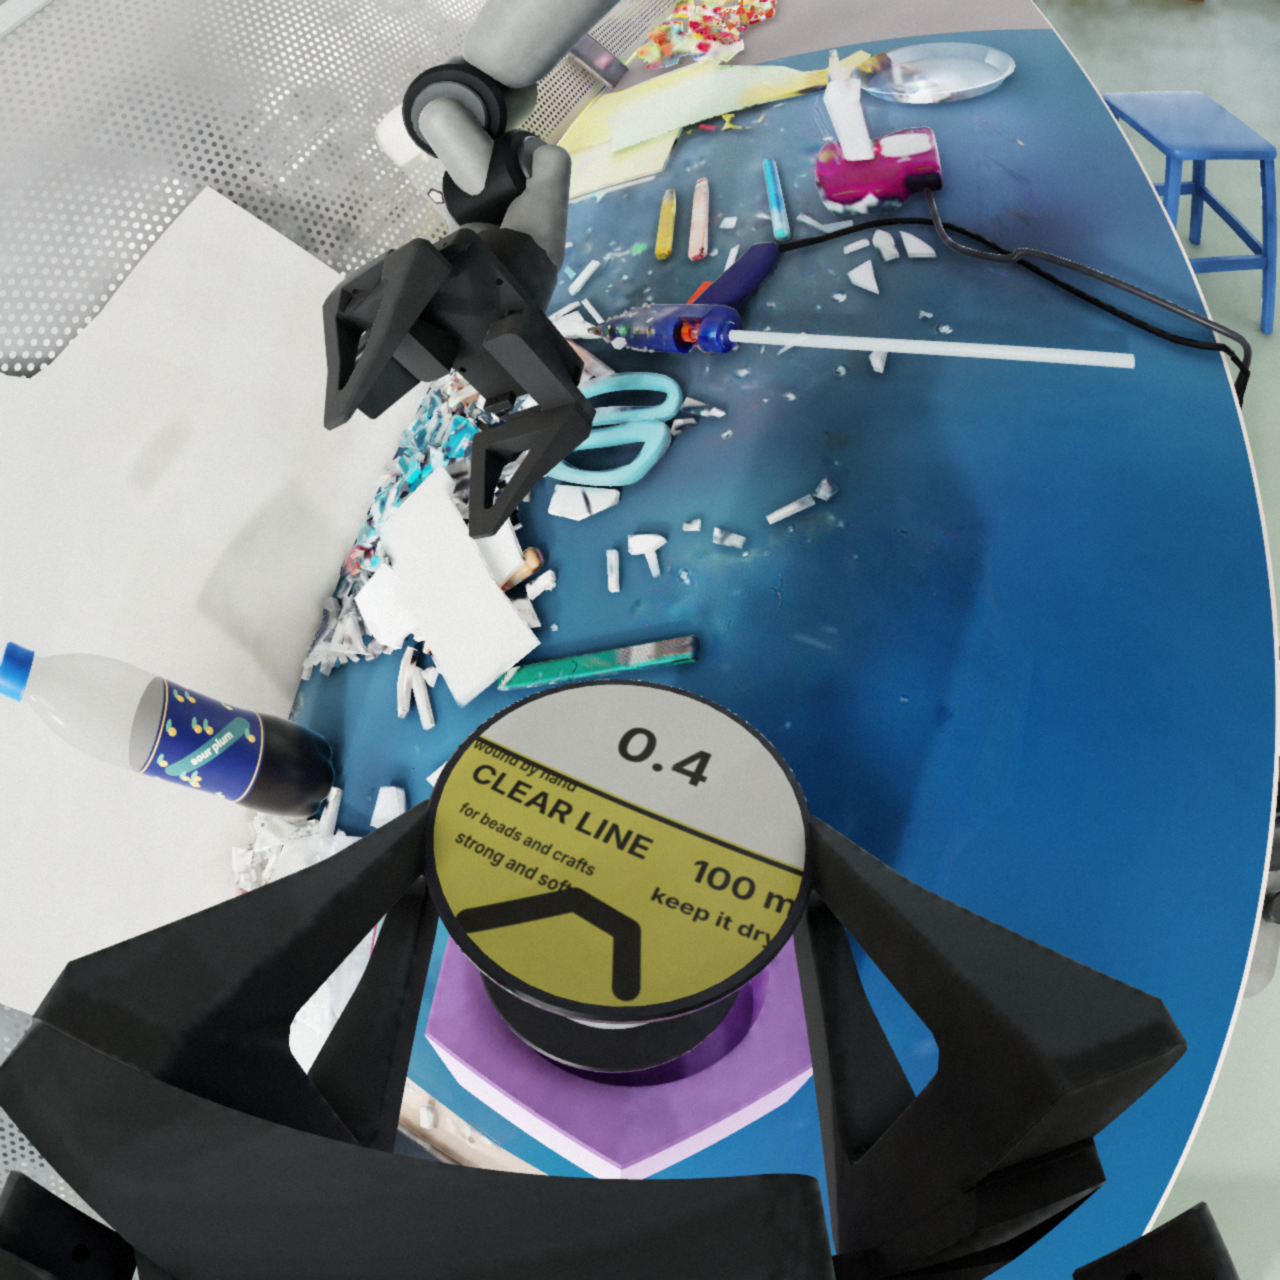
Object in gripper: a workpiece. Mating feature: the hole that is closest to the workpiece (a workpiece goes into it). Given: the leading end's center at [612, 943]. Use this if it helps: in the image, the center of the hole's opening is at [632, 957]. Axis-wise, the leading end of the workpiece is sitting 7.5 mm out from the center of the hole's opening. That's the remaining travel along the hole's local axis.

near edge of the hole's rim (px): [627, 1086]
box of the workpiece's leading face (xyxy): [479, 830, 744, 1072]
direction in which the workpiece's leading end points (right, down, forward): [-0.06, 0.73, 0.68]
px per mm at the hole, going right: 3.8
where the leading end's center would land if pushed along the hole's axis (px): [612, 956]
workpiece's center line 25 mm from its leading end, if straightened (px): [613, 891]
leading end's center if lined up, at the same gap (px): [633, 944]

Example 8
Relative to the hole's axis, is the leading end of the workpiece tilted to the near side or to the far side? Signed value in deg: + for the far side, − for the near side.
10

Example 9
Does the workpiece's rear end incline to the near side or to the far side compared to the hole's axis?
near side

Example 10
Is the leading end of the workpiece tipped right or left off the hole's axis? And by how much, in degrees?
1° left
